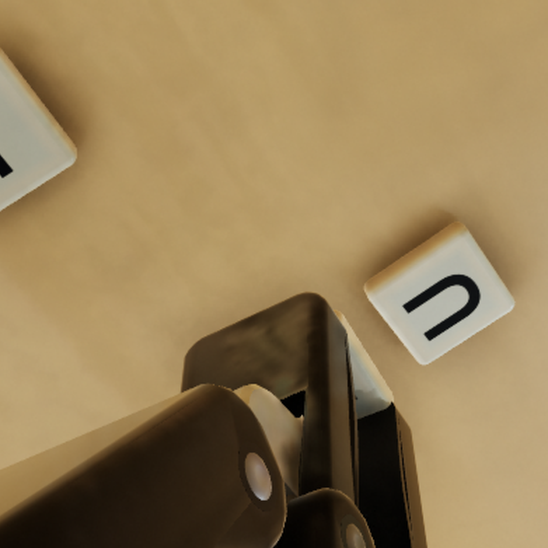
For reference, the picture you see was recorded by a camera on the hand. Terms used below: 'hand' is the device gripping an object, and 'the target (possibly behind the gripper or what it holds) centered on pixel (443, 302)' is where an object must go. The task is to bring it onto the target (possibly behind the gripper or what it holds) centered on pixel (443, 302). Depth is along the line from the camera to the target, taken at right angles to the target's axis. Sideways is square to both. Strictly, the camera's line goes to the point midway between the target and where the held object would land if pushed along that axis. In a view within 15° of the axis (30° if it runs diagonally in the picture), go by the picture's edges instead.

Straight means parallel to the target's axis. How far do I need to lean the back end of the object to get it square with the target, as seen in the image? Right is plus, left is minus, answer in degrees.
14°

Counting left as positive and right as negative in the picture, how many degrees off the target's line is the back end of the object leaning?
14°

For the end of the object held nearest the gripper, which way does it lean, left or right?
left

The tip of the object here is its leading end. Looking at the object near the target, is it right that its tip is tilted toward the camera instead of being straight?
Yes

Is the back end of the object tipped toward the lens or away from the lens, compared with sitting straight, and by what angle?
Away from the lens, 2°

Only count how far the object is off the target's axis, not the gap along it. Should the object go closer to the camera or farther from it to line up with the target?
Farther

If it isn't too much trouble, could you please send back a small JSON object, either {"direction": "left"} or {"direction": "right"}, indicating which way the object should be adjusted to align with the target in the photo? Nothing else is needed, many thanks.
{"direction": "right"}

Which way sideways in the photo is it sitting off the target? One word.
left

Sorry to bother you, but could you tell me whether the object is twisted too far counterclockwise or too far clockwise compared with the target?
Clockwise
